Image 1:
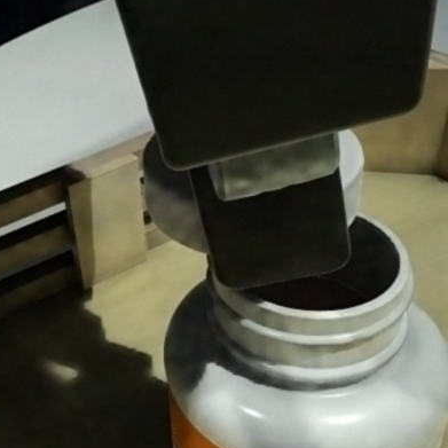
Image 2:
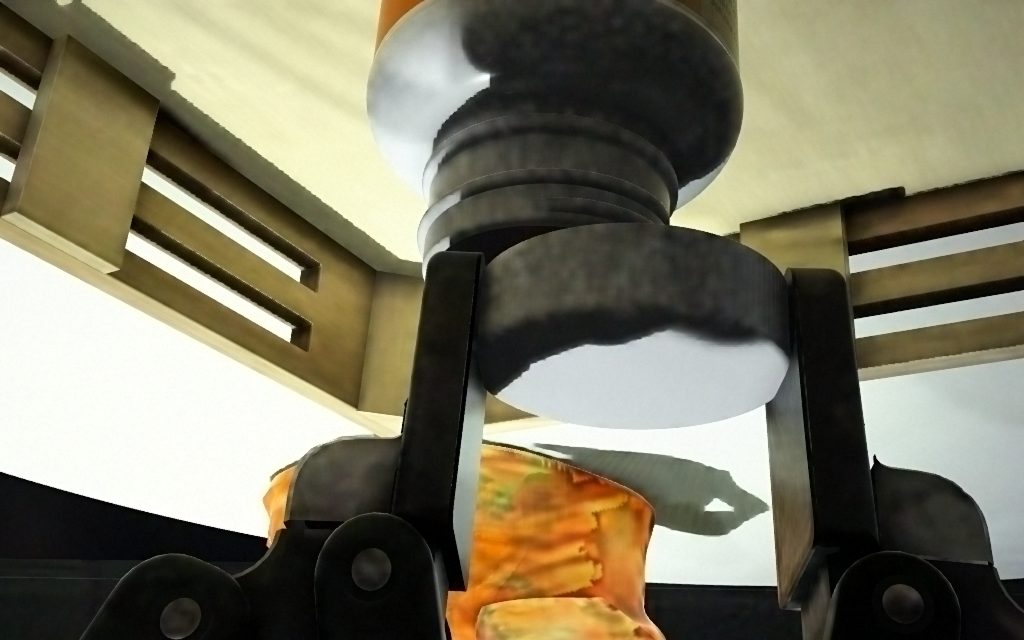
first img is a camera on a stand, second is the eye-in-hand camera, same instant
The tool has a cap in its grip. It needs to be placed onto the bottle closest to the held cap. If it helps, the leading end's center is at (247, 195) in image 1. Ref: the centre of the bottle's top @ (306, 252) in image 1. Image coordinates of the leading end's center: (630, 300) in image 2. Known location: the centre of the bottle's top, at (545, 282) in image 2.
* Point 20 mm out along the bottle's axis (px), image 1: (311, 164)
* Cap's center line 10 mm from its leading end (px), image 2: (629, 370)
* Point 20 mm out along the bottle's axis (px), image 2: (538, 415)
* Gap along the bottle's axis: 0.0066 m
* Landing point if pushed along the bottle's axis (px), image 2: (630, 256)
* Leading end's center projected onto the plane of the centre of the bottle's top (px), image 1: (247, 221)

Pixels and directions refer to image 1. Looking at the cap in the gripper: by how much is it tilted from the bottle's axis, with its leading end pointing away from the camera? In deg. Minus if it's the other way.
0

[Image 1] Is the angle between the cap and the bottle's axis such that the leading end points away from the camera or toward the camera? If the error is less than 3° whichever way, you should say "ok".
ok

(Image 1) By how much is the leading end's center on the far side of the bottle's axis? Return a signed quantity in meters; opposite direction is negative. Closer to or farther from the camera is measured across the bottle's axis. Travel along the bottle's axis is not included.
0.0091

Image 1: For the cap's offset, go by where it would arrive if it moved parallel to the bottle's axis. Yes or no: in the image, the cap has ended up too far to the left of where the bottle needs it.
Yes

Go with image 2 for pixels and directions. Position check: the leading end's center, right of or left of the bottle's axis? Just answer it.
Right

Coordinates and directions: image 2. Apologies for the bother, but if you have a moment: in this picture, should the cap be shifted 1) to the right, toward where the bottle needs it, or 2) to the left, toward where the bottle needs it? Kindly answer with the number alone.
2
